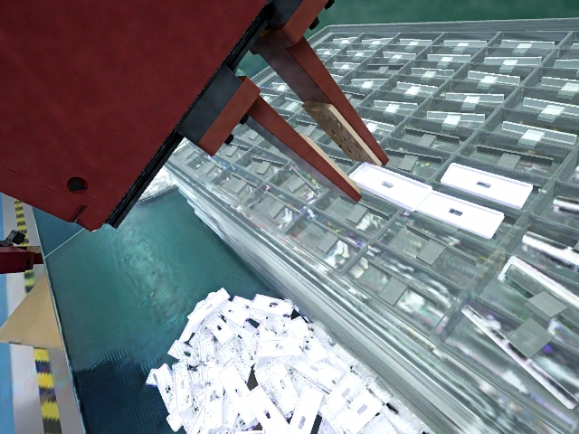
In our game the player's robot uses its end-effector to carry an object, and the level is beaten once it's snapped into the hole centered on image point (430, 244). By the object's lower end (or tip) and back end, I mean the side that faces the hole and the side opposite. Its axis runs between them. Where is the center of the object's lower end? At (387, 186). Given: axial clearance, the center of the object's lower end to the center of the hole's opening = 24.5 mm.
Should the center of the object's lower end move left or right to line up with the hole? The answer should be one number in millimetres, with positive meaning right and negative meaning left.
+15.0
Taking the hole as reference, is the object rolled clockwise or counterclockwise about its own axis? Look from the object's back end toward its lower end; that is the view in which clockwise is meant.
Clockwise
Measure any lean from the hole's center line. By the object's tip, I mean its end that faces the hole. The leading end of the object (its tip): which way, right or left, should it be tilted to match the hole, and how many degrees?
Left, 6°
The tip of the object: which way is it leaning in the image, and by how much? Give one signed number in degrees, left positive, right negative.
-6°
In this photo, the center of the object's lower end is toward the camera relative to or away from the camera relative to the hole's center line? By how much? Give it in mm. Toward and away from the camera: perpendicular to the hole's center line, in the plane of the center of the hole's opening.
Away, 13.1 mm
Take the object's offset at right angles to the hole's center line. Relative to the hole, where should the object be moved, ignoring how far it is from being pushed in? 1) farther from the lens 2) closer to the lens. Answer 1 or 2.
2
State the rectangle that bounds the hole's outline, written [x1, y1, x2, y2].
[376, 211, 494, 288]
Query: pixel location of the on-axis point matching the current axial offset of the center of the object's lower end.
(429, 206)
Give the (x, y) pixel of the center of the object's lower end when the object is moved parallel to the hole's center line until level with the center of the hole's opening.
(392, 224)
